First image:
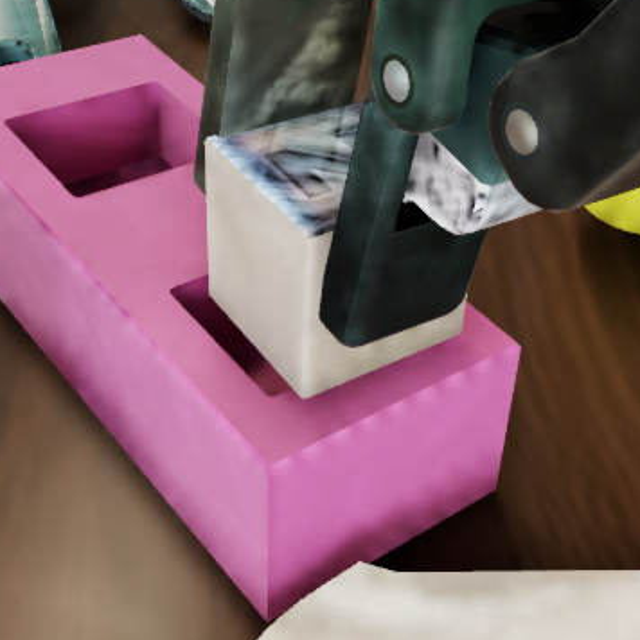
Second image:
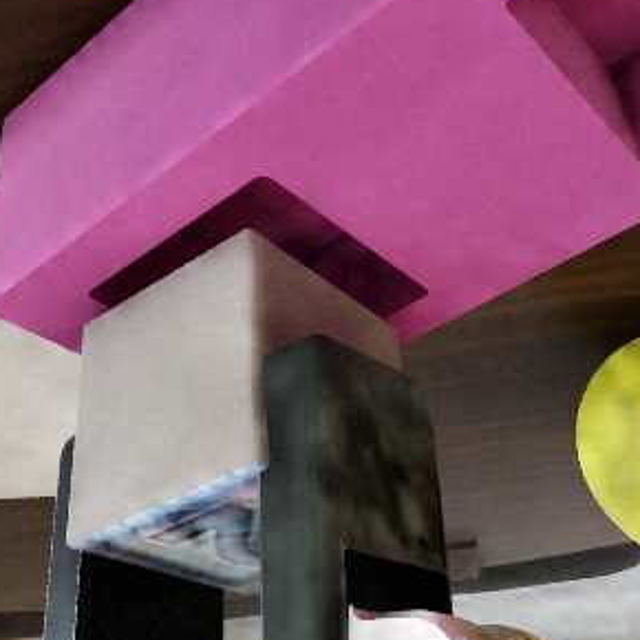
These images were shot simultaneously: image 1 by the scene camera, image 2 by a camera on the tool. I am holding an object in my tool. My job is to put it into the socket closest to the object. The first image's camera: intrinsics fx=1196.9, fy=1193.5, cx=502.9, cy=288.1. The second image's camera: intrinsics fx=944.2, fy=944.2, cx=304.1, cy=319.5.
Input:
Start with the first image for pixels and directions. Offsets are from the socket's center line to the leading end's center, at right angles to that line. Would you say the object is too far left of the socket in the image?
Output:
No

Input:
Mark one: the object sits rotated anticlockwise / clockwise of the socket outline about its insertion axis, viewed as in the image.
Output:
clockwise

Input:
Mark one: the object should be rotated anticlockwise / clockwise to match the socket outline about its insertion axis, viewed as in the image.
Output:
anticlockwise

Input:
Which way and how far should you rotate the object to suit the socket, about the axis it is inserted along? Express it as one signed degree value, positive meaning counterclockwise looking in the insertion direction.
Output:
+2°

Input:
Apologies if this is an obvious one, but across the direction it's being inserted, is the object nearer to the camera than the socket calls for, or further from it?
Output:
nearer
